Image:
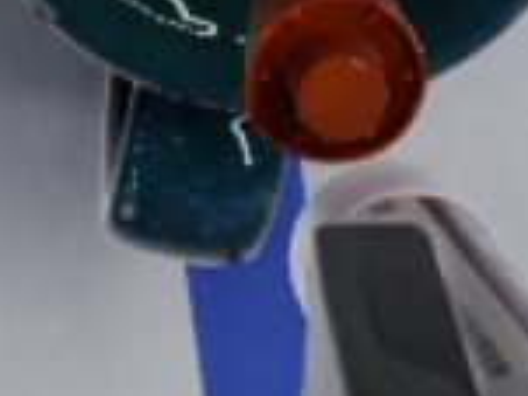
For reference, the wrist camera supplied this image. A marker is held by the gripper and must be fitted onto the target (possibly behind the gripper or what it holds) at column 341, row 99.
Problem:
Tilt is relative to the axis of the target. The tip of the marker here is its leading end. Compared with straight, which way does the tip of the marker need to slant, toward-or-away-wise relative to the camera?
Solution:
Toward the camera

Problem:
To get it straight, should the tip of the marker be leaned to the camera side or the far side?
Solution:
Lean it 11.9° to the camera side.

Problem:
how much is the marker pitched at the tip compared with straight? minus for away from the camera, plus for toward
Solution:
-11.9°

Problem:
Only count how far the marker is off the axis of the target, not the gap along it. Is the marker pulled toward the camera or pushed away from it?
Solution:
pushed

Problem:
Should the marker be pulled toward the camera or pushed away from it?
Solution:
pulled
